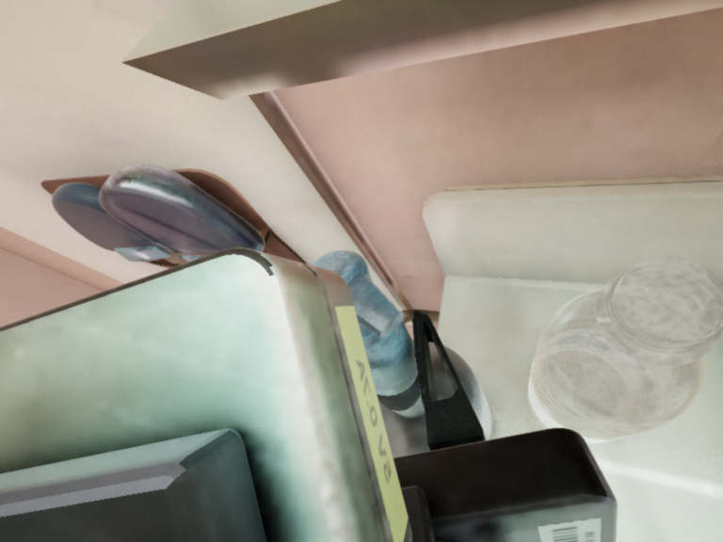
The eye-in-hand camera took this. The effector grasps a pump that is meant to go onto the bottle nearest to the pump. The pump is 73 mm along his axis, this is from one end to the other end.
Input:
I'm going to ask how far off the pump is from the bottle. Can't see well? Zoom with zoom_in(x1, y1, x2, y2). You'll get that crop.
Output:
zoom_in(300, 290, 470, 460)
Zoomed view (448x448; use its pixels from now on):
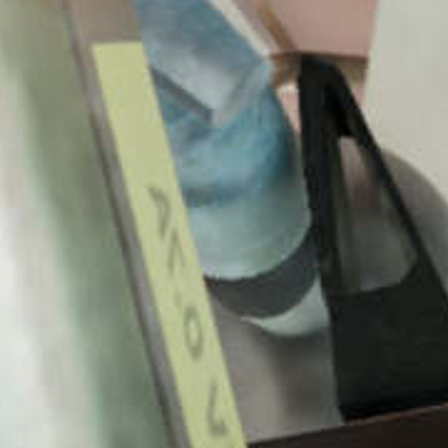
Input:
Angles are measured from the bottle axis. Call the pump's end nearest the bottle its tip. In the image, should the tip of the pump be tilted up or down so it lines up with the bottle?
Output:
up
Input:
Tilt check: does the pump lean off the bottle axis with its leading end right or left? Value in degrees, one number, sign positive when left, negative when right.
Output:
0
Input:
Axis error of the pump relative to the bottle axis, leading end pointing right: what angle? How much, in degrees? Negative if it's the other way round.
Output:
0
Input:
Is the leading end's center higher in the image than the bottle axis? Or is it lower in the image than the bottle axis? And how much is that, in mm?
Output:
Higher, 7.0 mm
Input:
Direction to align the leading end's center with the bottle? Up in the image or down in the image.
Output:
Down
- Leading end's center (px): (237, 200)
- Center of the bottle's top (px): (258, 252)
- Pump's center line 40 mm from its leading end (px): (162, 81)
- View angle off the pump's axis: 31°
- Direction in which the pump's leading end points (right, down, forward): [0.34, 0.64, 0.69]
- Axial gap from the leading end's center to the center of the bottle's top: 12.9 mm
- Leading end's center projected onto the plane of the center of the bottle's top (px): (256, 214)
